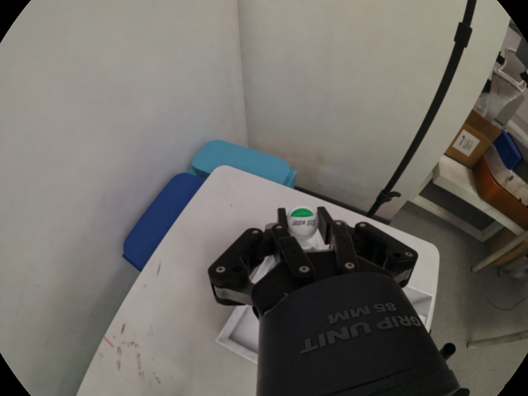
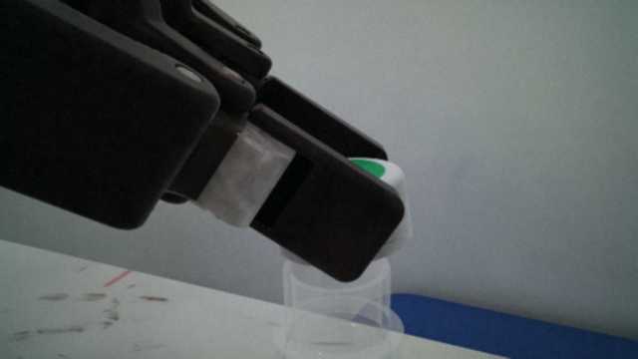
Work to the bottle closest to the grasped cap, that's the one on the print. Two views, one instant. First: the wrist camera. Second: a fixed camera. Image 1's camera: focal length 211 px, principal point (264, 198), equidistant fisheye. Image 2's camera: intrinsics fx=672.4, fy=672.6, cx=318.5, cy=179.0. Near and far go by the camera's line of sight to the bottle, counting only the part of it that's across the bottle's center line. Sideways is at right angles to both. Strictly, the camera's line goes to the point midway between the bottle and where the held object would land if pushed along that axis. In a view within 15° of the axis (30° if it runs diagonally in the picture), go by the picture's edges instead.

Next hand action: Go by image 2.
Swing the grasped cap's top 6° to the right and 2° toward the viewer, pivoting on its leading end. Shift the grasped cap 2.0 mm to the left and 6.2 mm toward the viewer. Then guide it straight on.
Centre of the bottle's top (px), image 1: (306, 228)
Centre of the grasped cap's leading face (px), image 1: (301, 225)
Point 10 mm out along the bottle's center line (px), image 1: (308, 224)
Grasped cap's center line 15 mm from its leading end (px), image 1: (302, 219)
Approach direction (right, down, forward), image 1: [0.01, 0.56, 0.83]
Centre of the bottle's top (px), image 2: (336, 266)
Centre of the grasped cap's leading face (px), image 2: (344, 238)
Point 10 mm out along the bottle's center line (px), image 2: (335, 227)
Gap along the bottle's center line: 4.2 mm
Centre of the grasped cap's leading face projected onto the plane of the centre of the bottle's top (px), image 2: (344, 254)
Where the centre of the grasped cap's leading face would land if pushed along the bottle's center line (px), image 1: (300, 227)
